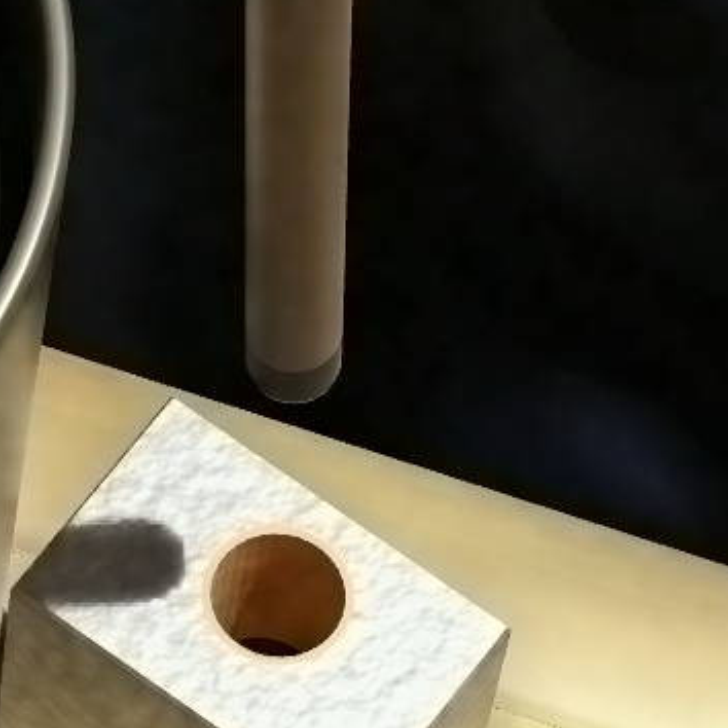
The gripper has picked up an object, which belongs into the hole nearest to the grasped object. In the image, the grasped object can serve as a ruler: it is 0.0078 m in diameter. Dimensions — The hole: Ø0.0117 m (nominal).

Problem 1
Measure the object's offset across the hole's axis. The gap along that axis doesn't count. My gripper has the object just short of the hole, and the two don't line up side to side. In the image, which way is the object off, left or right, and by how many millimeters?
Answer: Left, 2.0 mm
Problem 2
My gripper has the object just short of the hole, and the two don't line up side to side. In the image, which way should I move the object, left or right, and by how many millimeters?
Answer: Right, 2.0 mm
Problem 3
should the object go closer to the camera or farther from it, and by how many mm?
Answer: closer to the camera, 3.9 mm
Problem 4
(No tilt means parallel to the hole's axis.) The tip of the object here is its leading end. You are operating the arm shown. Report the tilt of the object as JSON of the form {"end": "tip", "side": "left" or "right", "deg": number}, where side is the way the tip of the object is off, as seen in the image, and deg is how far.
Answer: {"end": "tip", "side": "right", "deg": 4}
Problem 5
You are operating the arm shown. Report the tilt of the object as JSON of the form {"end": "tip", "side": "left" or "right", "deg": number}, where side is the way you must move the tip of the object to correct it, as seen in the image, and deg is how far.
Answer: {"end": "tip", "side": "left", "deg": 4}
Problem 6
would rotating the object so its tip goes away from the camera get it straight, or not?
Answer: no
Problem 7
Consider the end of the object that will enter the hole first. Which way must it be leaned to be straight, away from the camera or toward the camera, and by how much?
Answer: Toward the camera, 2°
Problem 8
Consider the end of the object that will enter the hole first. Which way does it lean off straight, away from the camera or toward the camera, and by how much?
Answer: Away from the camera, 2°
